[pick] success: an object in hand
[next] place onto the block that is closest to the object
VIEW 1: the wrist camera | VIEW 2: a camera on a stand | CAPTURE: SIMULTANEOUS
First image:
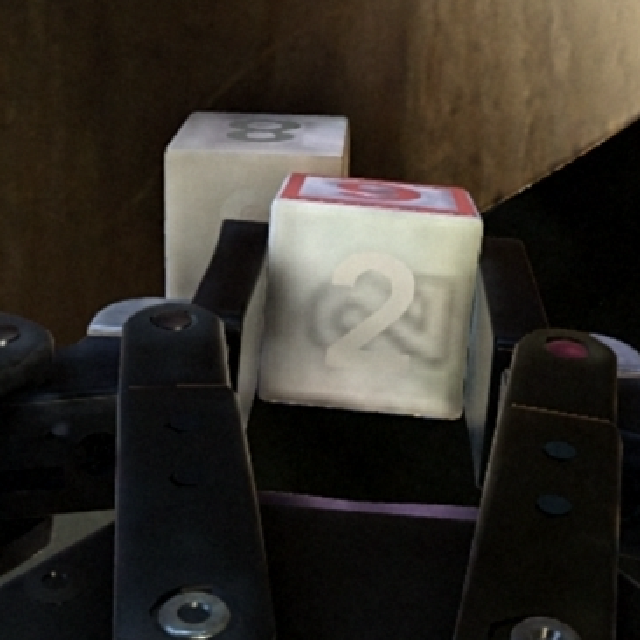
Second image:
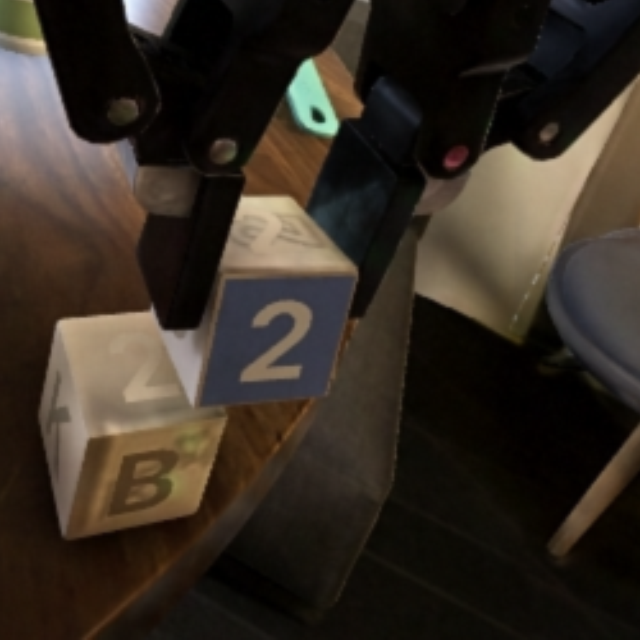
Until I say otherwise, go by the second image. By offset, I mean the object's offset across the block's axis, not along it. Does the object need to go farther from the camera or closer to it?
Closer to the camera, by 8.0 mm.

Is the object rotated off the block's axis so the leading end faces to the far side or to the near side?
Near side

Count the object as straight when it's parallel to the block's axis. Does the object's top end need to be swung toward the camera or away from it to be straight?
The top end needs to be swung toward the camera.

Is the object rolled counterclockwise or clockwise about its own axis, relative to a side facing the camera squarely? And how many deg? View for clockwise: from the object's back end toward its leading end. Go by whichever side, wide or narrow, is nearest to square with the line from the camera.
Counterclockwise, 30.8 degrees

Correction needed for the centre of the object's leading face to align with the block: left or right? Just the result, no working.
Left

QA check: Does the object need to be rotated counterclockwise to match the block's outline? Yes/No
Yes

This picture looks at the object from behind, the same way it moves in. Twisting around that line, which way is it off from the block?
Clockwise.

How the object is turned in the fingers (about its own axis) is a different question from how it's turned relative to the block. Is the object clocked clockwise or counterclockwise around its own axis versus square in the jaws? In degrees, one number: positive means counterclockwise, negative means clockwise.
-1.0

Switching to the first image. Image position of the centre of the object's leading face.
(369, 269)

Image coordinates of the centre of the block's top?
(252, 238)

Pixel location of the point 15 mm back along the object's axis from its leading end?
(368, 289)

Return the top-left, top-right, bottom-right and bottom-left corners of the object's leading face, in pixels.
(286, 171), (469, 188), (450, 366), (271, 349)

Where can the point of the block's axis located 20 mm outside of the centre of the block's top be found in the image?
(238, 278)

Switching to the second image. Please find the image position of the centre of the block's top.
(139, 364)

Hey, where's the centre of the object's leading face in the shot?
(233, 352)

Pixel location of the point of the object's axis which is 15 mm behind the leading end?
(246, 291)

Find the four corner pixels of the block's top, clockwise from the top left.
(56, 317), (179, 306), (230, 416), (87, 438)

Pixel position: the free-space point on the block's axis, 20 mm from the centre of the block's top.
(158, 289)

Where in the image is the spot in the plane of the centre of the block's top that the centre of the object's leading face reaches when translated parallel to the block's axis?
(228, 366)

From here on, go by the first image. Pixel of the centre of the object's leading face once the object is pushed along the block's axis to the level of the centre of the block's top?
(369, 261)
